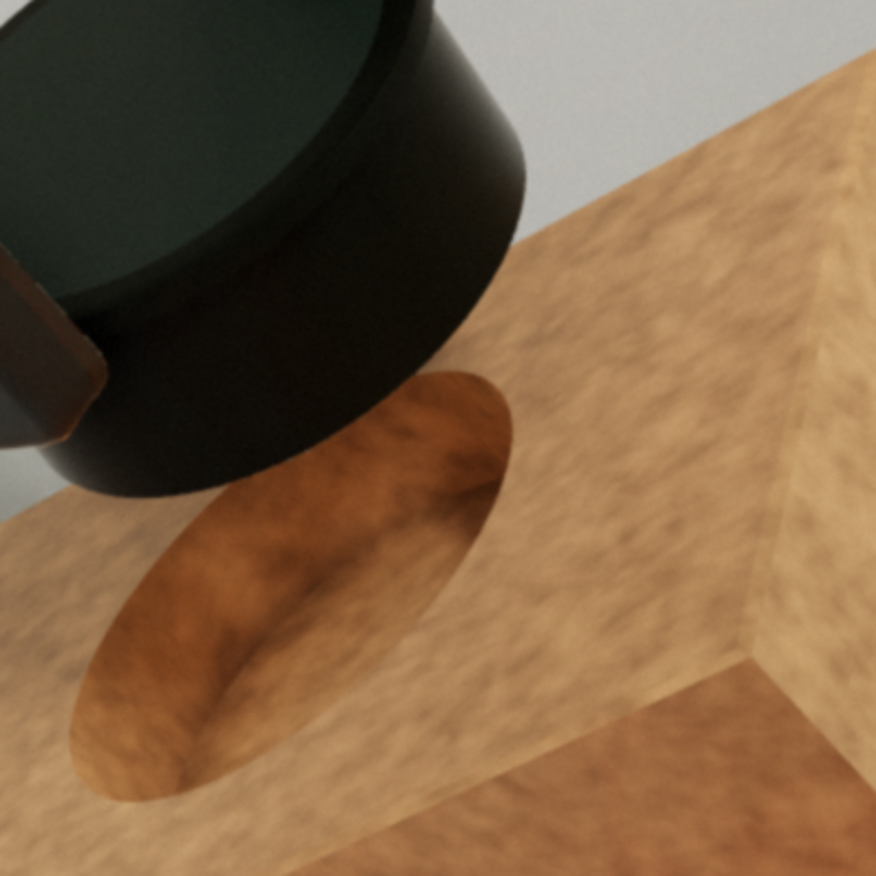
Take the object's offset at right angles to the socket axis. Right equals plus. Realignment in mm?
-14.9 mm
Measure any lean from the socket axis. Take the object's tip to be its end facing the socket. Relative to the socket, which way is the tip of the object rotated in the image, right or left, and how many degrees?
Left, 6 degrees
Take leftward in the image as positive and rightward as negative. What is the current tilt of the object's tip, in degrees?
6°
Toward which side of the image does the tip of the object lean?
Left
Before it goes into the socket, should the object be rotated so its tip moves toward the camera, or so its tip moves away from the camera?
It should be rotated so its tip moves toward the camera.
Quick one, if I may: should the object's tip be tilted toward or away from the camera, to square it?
Toward
